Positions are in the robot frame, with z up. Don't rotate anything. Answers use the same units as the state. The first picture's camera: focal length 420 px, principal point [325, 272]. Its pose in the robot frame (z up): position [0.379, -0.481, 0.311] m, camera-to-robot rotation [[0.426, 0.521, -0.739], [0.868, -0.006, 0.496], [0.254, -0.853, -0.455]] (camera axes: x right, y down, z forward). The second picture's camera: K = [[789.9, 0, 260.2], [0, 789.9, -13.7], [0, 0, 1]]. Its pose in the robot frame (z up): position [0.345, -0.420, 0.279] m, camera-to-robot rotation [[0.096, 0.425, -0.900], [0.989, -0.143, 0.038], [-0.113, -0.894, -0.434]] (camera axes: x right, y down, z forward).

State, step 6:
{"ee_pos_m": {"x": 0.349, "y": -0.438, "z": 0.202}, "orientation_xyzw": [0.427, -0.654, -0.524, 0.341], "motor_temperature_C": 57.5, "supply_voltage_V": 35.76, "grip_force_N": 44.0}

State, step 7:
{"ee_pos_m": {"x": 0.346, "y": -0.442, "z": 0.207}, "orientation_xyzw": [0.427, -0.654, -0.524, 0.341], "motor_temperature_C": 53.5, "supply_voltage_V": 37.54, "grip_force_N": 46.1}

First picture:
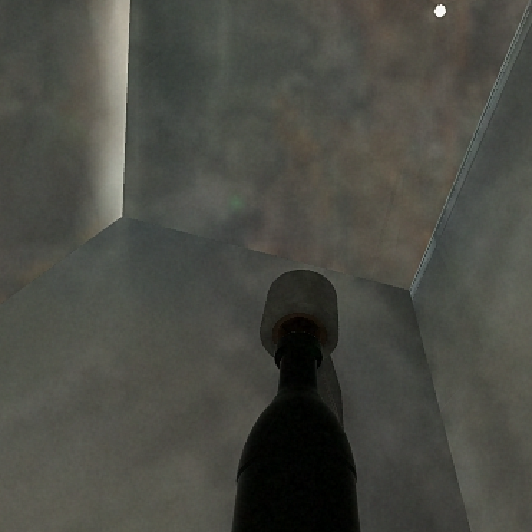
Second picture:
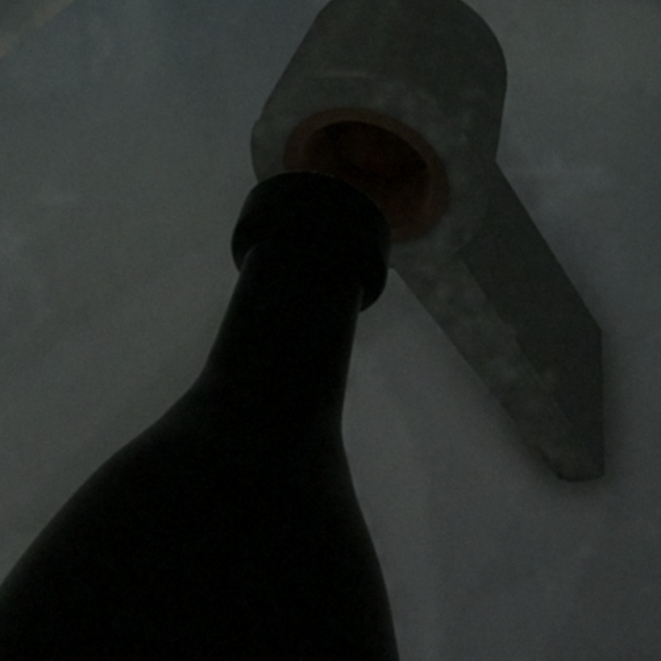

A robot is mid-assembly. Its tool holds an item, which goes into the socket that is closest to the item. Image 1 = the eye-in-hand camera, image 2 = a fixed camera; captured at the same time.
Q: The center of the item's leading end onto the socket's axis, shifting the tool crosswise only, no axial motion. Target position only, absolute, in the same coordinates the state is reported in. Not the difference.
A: {"x": 0.346, "y": -0.441, "z": 0.201}
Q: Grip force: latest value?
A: 46.1 N
